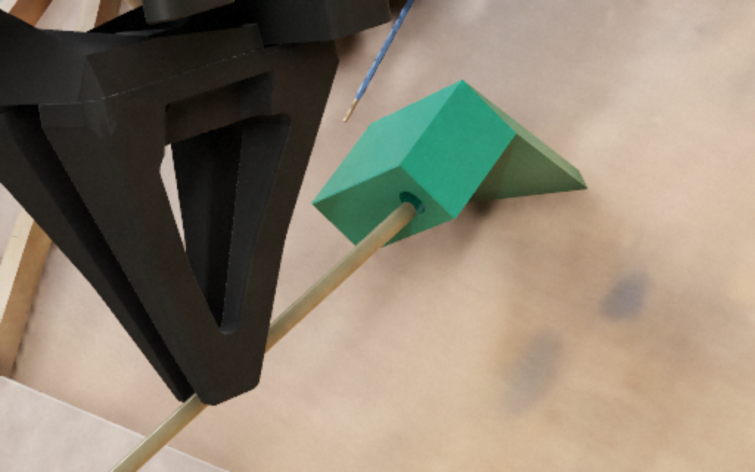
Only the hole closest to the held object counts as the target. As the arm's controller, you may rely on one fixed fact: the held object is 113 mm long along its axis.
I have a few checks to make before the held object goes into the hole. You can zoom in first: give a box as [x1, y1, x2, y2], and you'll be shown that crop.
[310, 180, 460, 330]
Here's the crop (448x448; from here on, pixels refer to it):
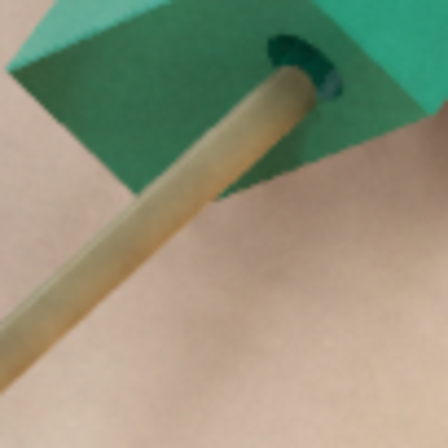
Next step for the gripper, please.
Swing the held object's tail end 9° right and 7° away from the camera, pivoting on its leading end. Move the held object 1.8 mm towards the camera. Then push it straight in.
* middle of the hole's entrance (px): (305,67)
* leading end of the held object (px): (300,84)
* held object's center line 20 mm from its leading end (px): (143,227)
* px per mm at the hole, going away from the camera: 6.3
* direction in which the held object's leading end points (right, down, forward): [0.61, -0.56, 0.56]
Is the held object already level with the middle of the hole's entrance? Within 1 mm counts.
yes
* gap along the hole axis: 0.5 mm
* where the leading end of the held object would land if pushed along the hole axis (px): (303,79)
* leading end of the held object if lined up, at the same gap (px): (301,71)
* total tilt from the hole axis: 12°
